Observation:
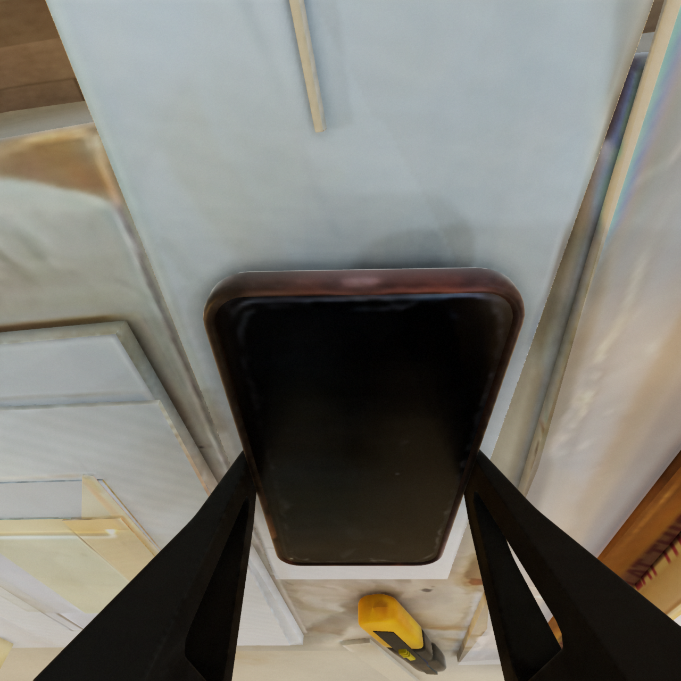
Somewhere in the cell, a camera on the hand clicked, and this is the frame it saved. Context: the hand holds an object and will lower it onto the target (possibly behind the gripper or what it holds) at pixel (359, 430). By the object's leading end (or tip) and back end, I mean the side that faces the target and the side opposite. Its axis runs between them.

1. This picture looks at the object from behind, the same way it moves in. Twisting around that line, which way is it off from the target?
Clockwise.

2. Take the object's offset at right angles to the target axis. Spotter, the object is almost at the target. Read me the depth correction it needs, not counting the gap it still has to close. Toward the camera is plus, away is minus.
+0.9 mm

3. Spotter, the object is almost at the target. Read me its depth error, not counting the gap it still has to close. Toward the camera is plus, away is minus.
-0.9 mm
